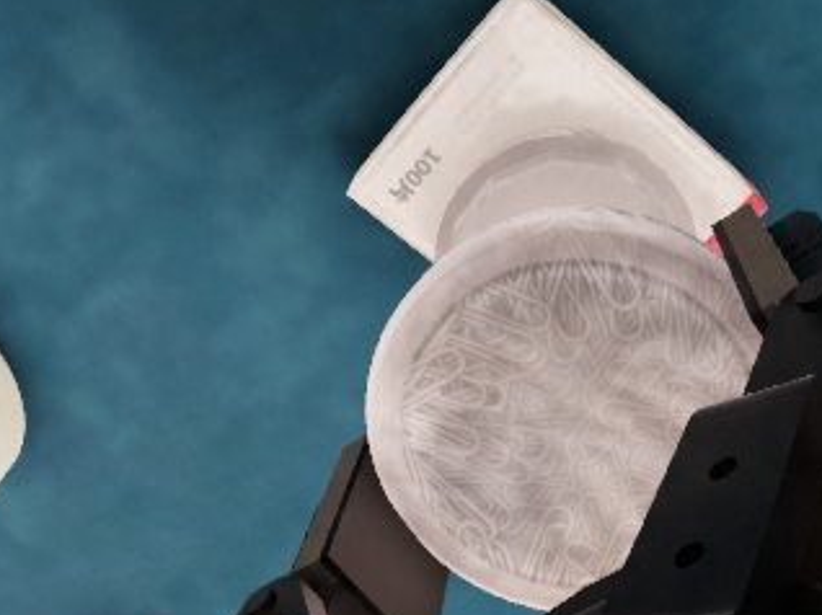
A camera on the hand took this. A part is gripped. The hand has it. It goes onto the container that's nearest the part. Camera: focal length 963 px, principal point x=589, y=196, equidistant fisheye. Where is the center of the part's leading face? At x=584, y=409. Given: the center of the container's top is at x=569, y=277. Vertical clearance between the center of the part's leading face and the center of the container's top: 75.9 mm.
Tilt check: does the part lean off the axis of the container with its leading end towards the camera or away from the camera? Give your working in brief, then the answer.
Leading end at x=584, y=409
10 mm back along its center line: x=579, y=437
If it were straight, that would be at x=588, y=446
The difference has a component of 9.2 px towards the camera
At about 5.91 px/mm, that's 9.2 / 5.91 = 1.6 mm
Its back end leans asin(1.6 / 10) = 9° that way, so its leading end points away from the camera
Answer: away

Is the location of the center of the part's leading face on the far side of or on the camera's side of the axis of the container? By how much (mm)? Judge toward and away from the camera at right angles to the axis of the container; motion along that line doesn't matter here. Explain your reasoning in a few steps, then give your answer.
Leading end at x=584, y=409, container at x=569, y=277
Gap along the axis ≈ 75.9 mm
Pushed straight on, it lands at x=562, y=232
Its miss has a component of 46.0 px towards the camera
Scale that way ≈ 4.14 px/mm
Offset = 46.0 / 4.14 = 11.1 mm
Answer: camera's side, 11.1 mm
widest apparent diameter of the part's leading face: 411 px
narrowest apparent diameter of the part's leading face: 375 px
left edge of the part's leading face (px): x=384, y=423
